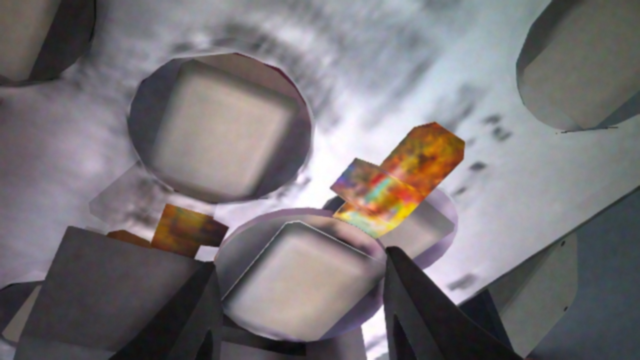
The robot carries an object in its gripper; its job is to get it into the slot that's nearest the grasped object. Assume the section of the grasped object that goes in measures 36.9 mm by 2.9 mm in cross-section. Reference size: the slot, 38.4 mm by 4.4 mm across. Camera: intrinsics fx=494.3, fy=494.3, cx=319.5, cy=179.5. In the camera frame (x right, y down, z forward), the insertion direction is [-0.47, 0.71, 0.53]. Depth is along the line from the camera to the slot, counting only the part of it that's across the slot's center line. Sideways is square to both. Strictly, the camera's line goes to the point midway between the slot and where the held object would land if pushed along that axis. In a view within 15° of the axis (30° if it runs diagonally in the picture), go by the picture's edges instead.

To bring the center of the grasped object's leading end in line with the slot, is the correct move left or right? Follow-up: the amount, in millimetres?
2.8 mm left
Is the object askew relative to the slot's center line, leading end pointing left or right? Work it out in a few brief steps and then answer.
Leading end at x=258, y=331
50 mm back along its center line: x=378, y=199
If it were straight, that would be at x=361, y=193
The difference has a component of 17.6 px right
At about 5.01 px/mm, that's 17.6 / 5.01 = 3.5 mm
Its tail end leans asin(3.5 / 50) = 4° that way, so its leading end points left
Answer: Left
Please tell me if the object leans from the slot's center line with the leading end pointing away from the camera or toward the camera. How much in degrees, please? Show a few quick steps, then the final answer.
Leading end at x=258, y=331
50 mm back along its center line: x=378, y=199
If it were straight, that would be at x=361, y=193
The difference has a component of 6.5 px away from the camera
At about 2.5 px/mm, that's 6.5 / 2.5 = 2.6 mm
Its tail end leans asin(2.6 / 50) = 3° that way, so its leading end points toward the camera
Answer: 3° toward
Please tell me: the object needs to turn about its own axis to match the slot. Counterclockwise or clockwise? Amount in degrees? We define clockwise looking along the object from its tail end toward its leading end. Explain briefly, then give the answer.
Across its leading end, its midline runs from x=232, y=321 to x=283, y=340
Matched to the slot, that would run from x=231, y=323 to x=283, y=338
So it's rolled about 5° clockwise
Answer: 5° counterclockwise
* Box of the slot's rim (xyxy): [166, 313, 306, 355]
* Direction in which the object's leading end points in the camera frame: [-0.55, 0.68, 0.48]
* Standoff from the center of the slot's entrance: 5.9 mm
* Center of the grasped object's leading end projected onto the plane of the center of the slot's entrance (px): x=248, y=343
